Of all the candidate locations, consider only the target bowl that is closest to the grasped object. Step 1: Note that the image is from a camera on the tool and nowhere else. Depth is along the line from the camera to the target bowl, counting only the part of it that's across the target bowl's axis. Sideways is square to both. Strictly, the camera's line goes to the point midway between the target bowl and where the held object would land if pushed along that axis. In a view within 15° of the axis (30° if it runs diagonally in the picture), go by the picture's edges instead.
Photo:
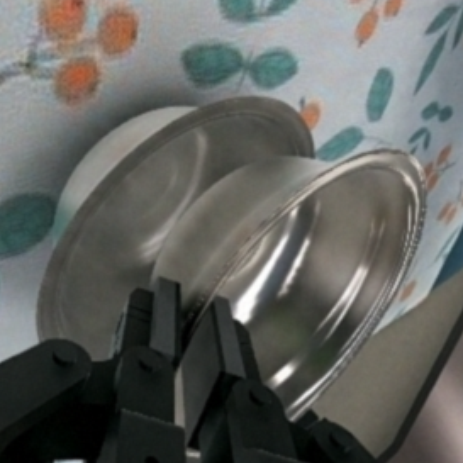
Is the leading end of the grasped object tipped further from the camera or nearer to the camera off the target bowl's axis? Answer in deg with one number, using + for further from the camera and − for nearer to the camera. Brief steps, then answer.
Leading end at (227, 243)
30 mm back along its center line: (279, 290)
If it were straight, that would be at (279, 293)
The difference has a component of 1.1 px nearer to the camera
At about 1.13 px/mm, that's 1.1 / 1.13 = 1.0 mm
Its tail end leans asin(1.0 / 30) = 2° that way, so its leading end points further from the camera
So: 2
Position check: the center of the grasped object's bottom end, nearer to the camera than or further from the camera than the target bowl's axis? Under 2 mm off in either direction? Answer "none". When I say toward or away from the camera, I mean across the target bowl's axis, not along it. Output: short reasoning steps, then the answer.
Leading end at (227, 243), target bowl at (197, 246)
Gap along the axis ≈ 4.7 mm
Pushed straight in, it lands at (219, 236)
Its miss has a component of 9.4 px further from the camera
Scale that way ≈ 1.31 px/mm
Offset = 9.4 / 1.31 = 7.2 mm
So: further
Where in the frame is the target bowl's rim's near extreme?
(123, 177)
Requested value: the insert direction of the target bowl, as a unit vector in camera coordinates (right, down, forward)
[-0.61, -0.44, 0.66]
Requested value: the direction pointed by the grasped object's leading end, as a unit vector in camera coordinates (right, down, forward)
[-0.61, -0.41, 0.68]
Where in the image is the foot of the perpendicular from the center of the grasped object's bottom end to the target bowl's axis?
(204, 253)
